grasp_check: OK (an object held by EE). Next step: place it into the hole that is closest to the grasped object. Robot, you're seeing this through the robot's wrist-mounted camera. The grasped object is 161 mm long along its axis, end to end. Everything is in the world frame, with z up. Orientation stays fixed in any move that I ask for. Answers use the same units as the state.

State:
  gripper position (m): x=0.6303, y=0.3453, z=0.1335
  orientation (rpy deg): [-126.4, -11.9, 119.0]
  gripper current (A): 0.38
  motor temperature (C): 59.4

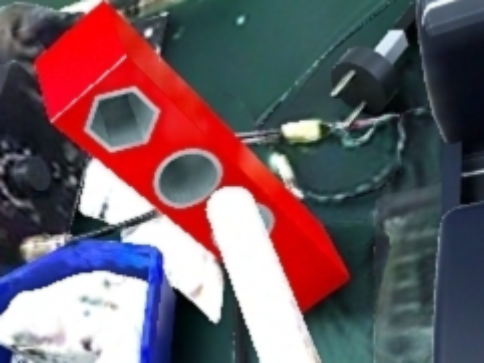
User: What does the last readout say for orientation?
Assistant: [-126.4, -11.9, 119.0]

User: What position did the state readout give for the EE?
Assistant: x=0.6303, y=0.3453, z=0.1335
